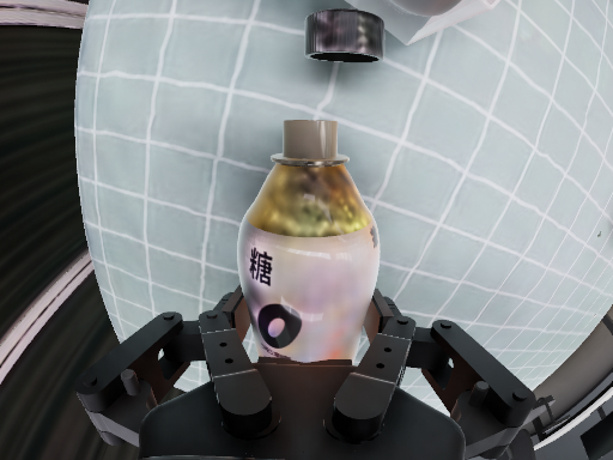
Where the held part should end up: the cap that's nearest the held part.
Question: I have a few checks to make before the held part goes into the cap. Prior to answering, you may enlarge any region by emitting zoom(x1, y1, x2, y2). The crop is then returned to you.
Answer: zoom(130, 0, 430, 300)
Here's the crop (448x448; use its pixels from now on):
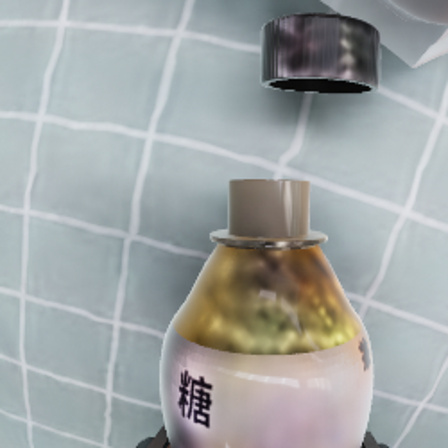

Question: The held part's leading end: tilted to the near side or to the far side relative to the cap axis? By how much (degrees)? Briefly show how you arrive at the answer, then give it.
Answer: Leading end at (269,179)
50 mm back along its center line: (267,351)
If it were straight, that would be at (267,343)
The difference has a component of 8.7 px to the near side
At about 1.63 px/mm, that's 8.7 / 1.63 = 5.3 mm
Its tail end leans asin(5.3 / 50) = 6° that way, so its leading end points to the far side
Final answer: 6 degrees to the far side
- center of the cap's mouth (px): (320,86)
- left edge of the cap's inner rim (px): (267,84)
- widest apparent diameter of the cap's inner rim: 104 px
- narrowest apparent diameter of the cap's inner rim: 14 px
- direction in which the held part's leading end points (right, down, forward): [0.00, -0.92, -0.39]

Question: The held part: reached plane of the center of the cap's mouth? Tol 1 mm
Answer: no
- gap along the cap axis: 26.6 mm
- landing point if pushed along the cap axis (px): (269,82)
